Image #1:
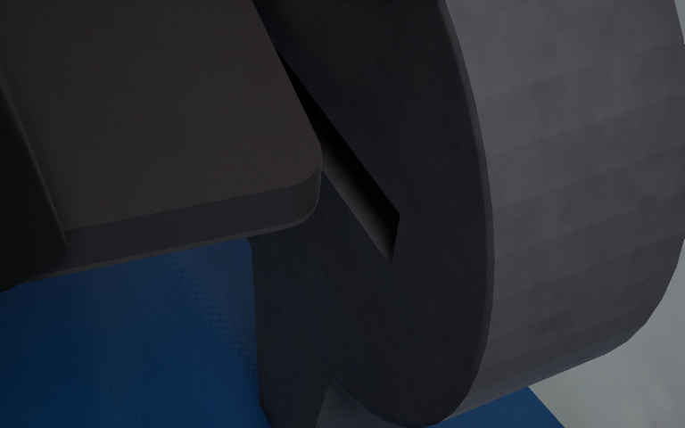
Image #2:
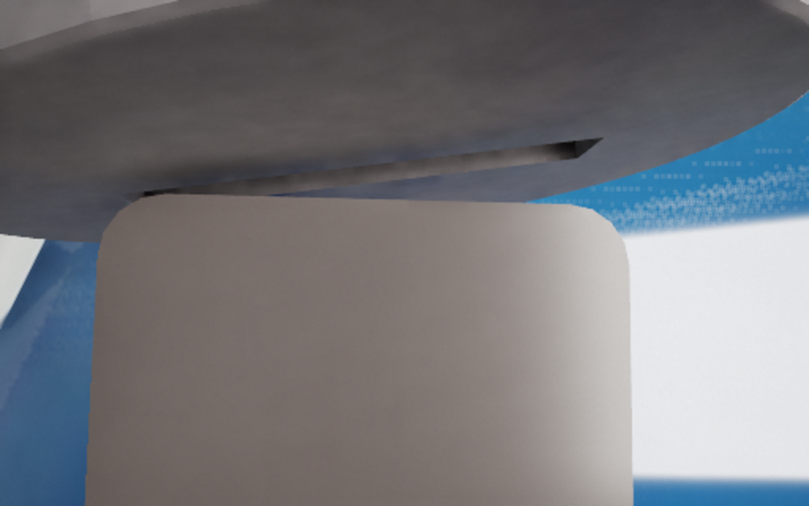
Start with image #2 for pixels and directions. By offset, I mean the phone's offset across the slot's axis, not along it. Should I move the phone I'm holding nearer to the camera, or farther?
I should move it farther.
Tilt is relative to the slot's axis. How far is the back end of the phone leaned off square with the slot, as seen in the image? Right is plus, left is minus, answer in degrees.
-8°
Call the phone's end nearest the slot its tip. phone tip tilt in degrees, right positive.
8
